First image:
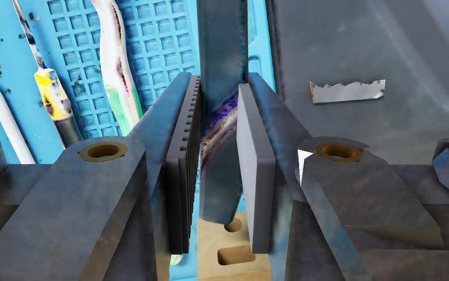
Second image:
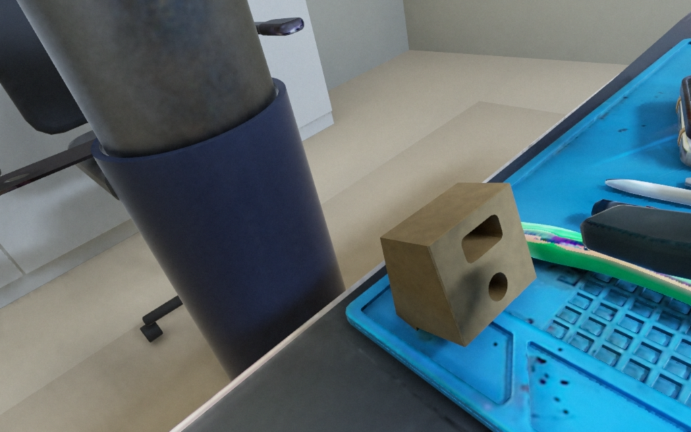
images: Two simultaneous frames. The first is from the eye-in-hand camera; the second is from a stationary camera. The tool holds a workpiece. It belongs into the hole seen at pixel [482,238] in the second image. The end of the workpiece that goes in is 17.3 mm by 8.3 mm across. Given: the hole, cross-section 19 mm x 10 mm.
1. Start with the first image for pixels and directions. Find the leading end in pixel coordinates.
(219, 219)
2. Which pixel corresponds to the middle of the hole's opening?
(236, 254)
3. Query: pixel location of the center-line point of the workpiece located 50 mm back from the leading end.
(219, 118)
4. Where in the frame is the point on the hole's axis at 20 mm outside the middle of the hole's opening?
(231, 228)
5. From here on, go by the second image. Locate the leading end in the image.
(591, 227)
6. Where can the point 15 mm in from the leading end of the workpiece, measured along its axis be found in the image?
(652, 238)
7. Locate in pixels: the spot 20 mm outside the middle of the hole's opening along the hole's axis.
(539, 246)
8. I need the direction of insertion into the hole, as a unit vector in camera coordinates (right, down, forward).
[-0.54, -0.07, 0.84]
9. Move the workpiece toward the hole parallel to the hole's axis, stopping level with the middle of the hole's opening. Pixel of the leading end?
(486, 218)
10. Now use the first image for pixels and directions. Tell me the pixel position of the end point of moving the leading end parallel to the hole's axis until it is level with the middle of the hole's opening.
(228, 265)
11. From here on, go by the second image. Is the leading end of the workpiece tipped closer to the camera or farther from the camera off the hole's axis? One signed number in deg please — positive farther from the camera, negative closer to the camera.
+6
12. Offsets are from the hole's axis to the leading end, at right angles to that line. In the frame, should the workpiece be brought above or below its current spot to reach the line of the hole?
Below
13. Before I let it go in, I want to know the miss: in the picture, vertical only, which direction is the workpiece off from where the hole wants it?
Up
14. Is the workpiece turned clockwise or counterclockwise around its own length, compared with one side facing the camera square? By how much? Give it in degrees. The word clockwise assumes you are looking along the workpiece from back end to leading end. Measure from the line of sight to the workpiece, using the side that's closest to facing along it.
counterclockwise, 30 degrees
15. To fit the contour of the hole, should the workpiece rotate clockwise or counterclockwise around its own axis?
counterclockwise
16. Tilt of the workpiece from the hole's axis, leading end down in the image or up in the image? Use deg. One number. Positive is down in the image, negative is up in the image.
-5
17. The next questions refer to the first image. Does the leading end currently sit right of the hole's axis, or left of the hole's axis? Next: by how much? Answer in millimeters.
left, 5 mm
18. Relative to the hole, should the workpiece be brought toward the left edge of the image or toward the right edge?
It should be brought toward the right edge.
